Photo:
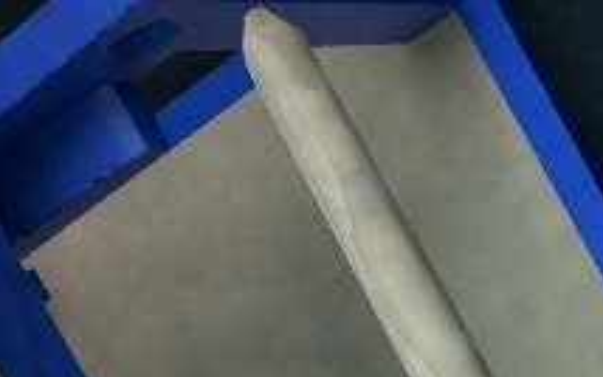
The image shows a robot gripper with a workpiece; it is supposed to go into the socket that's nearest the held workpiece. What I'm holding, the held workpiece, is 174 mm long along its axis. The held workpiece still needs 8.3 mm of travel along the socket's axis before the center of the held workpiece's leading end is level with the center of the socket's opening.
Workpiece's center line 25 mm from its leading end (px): (329,151)
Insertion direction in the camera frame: [-0.49, -0.87, -0.06]
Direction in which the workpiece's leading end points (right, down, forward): [-0.45, -0.80, 0.40]
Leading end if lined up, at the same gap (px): (171,93)

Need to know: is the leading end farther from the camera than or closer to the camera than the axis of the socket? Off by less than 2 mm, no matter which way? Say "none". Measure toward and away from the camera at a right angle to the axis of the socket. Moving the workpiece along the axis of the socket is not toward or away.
Closer
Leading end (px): (256,16)
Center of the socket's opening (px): (141,41)

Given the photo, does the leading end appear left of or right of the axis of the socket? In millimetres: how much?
15 mm right

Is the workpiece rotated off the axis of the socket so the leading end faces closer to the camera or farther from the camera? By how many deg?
27 degrees farther

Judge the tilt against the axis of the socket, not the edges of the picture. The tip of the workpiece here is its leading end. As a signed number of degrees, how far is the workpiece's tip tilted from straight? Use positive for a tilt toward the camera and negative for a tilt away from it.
-27°

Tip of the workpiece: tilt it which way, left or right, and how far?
2° to the left

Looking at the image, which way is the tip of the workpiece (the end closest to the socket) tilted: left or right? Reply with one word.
right
